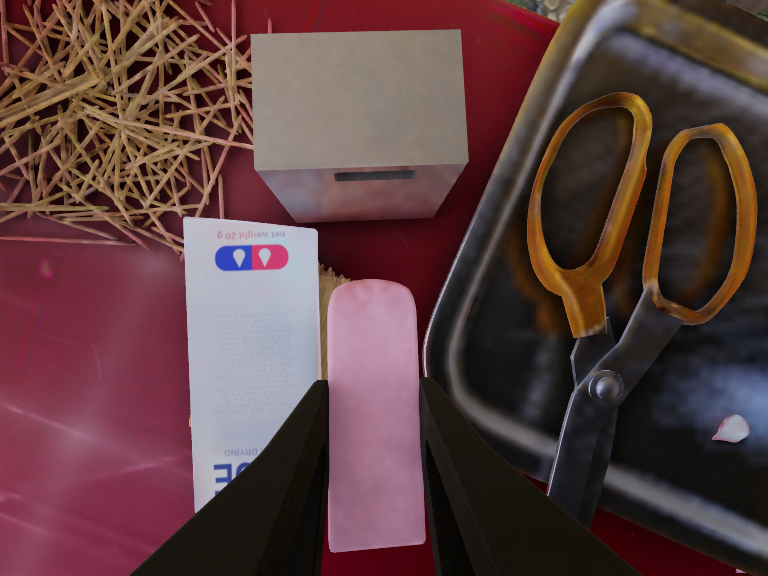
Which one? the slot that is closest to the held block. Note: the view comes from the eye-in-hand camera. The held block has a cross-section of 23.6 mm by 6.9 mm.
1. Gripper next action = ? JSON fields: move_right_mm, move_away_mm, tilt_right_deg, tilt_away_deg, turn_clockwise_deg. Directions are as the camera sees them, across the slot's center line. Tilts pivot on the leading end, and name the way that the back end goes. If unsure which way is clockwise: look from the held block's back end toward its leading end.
{"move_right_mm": 2.6, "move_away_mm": 11.4, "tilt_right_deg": 1, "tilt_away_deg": 6, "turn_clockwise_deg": -7}
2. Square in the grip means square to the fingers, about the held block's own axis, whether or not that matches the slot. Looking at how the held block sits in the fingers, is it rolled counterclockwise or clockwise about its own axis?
clockwise
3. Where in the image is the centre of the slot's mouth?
(375, 175)
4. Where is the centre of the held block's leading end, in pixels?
(371, 280)
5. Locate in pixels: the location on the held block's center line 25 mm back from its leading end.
(373, 373)
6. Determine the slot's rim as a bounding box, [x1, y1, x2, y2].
[333, 169, 417, 181]
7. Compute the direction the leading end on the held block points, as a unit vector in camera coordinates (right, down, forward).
[-0.03, -0.98, 0.18]
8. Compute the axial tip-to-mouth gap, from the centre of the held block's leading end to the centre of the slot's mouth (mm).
33
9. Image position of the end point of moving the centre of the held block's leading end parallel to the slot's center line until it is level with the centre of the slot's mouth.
(365, 162)
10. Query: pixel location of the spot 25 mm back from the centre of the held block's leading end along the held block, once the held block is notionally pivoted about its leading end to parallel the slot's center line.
(375, 372)
